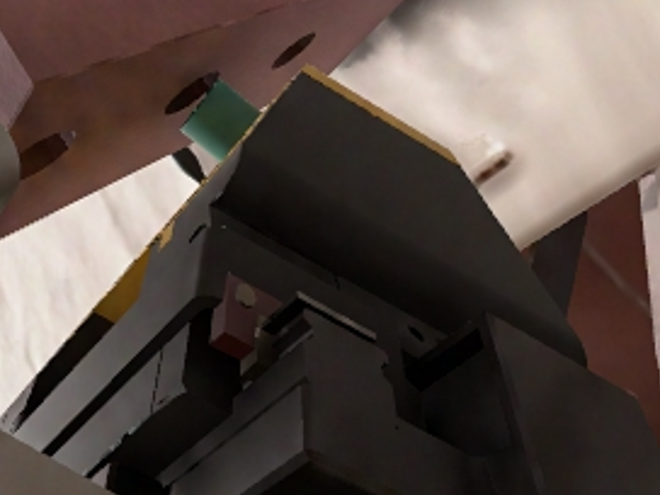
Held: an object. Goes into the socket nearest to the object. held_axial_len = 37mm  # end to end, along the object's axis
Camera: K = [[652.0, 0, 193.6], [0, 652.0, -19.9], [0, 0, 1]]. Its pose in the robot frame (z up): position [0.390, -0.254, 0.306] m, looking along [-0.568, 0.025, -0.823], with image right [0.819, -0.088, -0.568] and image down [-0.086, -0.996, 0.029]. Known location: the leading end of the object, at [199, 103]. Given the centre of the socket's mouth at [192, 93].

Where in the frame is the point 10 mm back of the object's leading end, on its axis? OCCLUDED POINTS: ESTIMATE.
[233, 130]

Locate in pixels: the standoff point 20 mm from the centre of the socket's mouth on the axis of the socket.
[240, 158]

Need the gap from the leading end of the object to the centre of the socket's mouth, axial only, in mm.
5.6 mm

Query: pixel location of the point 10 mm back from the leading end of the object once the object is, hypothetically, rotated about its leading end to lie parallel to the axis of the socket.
[224, 137]

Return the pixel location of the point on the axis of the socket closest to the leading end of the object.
[205, 111]

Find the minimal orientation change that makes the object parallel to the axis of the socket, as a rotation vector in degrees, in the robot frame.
[-15, -12, -5]

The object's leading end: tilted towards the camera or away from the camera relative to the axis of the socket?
Towards

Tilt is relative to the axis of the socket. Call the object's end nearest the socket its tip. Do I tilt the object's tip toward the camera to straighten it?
No.

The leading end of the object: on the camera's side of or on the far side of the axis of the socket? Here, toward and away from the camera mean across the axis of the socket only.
Camera's side

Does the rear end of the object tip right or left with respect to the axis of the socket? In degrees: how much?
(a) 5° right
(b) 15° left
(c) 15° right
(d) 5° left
c

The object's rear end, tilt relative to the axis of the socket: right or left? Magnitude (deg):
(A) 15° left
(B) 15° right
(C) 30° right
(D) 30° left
B

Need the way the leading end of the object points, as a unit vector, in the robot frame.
[-0.65, 0.68, 0.33]

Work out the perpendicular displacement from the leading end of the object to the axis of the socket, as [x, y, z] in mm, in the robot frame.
[-4.7, -3.8, -9.1]

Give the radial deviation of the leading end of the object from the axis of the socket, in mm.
10.9 mm
